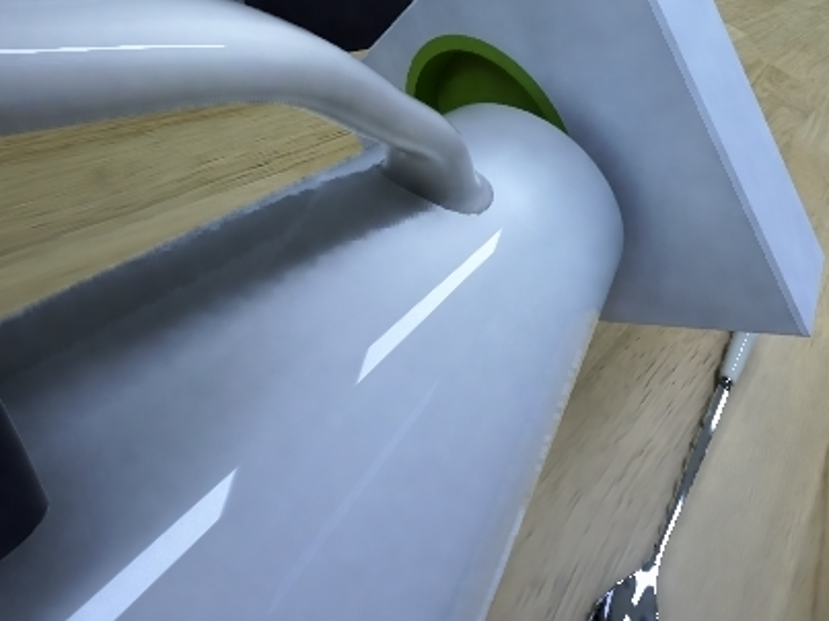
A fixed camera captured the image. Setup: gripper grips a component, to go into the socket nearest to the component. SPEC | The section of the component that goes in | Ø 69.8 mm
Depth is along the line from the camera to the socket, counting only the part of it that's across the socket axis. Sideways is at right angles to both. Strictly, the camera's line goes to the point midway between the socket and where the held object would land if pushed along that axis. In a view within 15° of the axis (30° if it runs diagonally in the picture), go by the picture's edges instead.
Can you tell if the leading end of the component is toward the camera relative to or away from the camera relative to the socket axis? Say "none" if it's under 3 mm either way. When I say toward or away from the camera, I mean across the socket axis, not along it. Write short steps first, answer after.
Leading end at (518, 206), socket at (483, 154)
Gap along the axis ≈ 8.4 mm
Pushed straight in, it lands at (536, 192)
Its miss has a component of 22.3 px toward the camera
Scale that way ≈ 1.8 px/mm
Offset = 22.3 / 1.8 = 12.4 mm
=> Toward
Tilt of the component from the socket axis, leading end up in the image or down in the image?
Up
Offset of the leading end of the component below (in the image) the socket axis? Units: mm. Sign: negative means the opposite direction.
19.9
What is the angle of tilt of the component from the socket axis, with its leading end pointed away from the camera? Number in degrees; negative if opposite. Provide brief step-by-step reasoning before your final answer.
If it were straight, the component would be seen about 57° from end-on
It's seen about 50° from end-on
Its tail end leans 57 - 50 = 7° toward the camera, so its leading end points away from the camera
=> 7
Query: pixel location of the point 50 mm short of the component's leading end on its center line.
(381, 351)
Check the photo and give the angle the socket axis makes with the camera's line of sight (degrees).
57°
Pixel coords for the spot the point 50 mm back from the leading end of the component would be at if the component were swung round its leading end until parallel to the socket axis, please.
(354, 334)
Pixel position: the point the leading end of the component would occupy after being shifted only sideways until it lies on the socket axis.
(463, 165)
